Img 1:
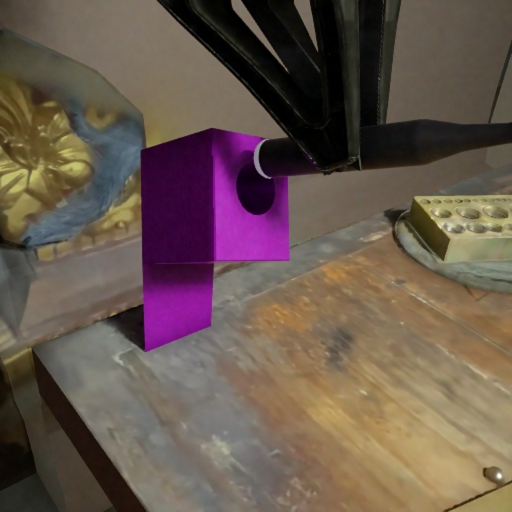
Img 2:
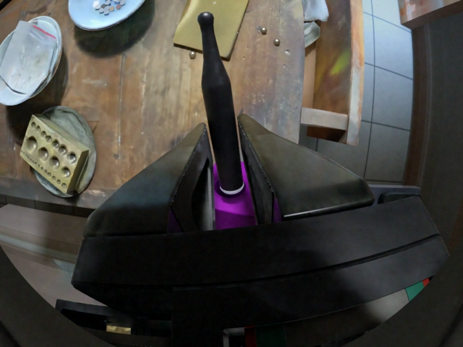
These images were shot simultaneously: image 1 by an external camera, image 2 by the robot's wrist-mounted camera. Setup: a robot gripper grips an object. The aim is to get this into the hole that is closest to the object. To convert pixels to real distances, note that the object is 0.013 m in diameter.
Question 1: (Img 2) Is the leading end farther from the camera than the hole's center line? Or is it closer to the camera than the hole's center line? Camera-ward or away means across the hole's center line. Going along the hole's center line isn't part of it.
Closer
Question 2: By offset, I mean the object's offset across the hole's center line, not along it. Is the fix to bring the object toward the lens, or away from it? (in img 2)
Away from the lens, 9.6 mm.
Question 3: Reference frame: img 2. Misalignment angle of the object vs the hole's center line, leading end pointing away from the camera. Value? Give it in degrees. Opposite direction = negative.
-5
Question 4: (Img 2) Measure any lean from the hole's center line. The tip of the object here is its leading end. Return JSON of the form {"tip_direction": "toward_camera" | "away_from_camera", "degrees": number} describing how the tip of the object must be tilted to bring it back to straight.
{"tip_direction": "away_from_camera", "degrees": 5}
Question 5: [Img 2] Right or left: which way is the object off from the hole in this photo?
It's off to the right.
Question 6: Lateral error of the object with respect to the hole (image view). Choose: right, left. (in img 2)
Right
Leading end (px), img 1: (262, 159)
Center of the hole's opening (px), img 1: (256, 188)
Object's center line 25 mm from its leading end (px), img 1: (324, 152)
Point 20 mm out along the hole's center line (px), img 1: (297, 181)
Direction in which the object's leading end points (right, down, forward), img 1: [-0.76, -0.03, 0.65]
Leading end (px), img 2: (232, 188)
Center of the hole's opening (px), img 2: (230, 186)
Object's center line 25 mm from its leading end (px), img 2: (226, 149)
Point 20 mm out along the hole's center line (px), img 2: (229, 160)
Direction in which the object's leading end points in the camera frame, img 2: [0.12, 0.80, 0.58]
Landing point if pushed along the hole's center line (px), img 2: (232, 198)
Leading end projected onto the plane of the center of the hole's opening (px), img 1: (247, 162)
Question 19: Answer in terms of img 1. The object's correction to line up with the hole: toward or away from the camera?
Away
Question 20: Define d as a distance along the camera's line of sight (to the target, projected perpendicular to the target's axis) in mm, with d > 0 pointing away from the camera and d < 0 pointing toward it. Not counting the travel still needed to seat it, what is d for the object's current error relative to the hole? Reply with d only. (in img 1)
-1.9
